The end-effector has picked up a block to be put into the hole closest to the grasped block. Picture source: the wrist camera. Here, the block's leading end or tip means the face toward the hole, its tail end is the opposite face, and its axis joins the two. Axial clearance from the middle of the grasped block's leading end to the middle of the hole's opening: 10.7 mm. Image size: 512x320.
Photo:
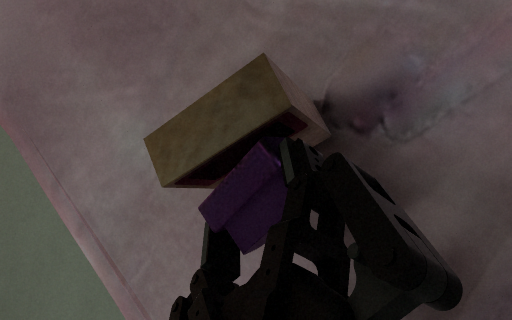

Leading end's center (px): [243, 173]
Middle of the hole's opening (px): [242, 154]
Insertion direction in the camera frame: [-0.42, -0.87, 0.27]
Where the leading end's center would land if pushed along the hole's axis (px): [236, 157]
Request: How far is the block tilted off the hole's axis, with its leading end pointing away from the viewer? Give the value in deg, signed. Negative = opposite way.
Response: 5
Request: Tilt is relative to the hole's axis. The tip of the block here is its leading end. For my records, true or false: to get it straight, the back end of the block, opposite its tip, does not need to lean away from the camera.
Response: False
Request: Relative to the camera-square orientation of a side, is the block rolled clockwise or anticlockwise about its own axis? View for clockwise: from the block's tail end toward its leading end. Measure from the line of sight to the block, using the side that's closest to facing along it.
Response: Anticlockwise
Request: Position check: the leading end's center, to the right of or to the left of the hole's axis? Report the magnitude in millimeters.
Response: Left, 5 mm
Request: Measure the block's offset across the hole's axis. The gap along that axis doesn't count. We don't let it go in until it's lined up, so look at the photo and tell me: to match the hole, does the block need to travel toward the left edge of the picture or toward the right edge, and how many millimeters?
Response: Toward the right edge, 5 mm
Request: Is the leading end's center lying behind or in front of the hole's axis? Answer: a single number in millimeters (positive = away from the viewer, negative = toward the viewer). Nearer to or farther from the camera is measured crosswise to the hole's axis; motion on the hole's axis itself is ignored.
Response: 1
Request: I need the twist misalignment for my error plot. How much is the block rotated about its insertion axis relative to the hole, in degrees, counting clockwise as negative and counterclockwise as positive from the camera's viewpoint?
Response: 11°
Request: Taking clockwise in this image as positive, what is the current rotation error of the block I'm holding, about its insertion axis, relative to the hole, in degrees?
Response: -11°
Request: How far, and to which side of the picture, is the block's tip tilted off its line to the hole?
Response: 11° to the left
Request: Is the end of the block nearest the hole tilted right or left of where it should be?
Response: left
